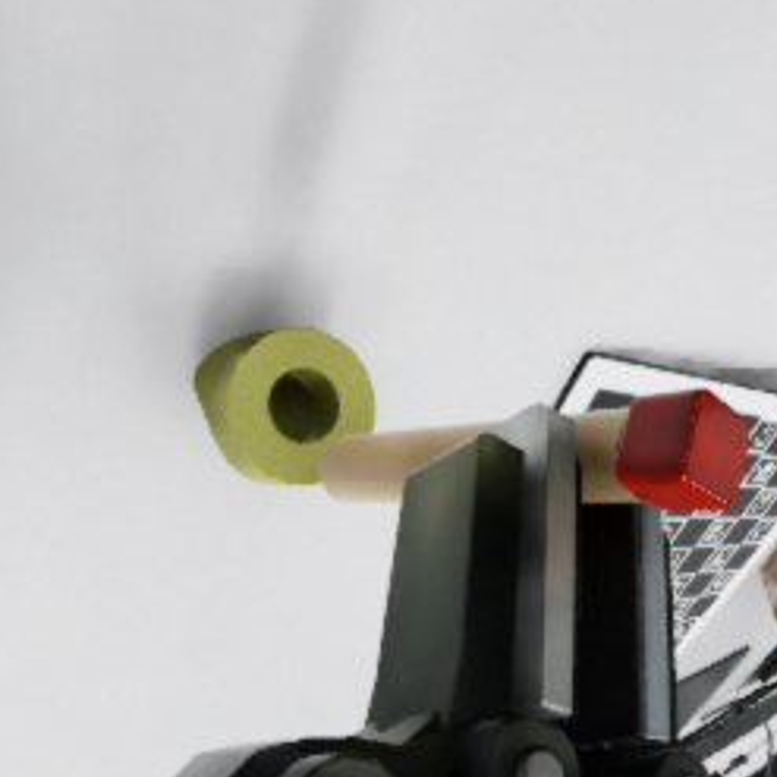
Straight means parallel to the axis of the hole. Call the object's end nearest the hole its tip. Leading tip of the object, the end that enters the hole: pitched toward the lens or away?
Toward the lens

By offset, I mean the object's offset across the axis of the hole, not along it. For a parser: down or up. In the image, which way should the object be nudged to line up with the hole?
up

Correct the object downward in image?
No

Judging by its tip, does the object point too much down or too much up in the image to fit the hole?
up

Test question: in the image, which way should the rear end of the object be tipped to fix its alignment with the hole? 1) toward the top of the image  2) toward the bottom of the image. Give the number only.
1
